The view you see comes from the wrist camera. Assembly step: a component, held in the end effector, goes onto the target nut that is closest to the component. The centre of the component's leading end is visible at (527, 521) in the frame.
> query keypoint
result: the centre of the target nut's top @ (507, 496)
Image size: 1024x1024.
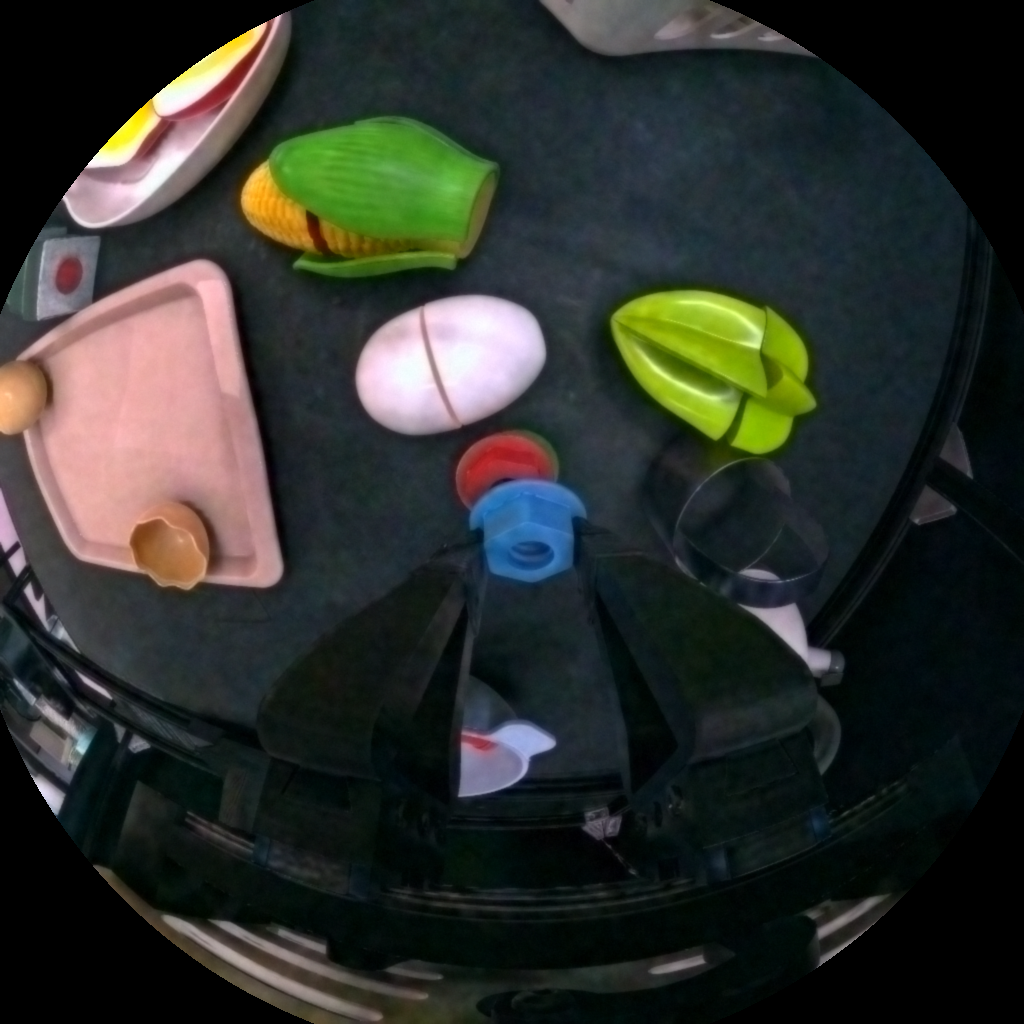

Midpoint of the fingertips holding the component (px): (528, 533)
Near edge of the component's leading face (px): (520, 477)
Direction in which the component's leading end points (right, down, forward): [-0.02, -0.72, 0.70]
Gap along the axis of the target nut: 12.4 mm
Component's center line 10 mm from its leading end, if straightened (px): (531, 540)
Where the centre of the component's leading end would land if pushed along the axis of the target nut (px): (523, 500)
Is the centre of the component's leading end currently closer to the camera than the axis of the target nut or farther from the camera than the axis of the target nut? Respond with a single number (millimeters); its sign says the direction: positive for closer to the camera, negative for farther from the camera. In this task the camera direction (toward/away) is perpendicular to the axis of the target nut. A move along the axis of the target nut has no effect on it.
-2.2
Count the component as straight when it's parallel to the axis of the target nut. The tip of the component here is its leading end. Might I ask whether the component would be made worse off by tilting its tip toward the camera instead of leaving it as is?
Yes
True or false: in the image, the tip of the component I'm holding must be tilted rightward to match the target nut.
False
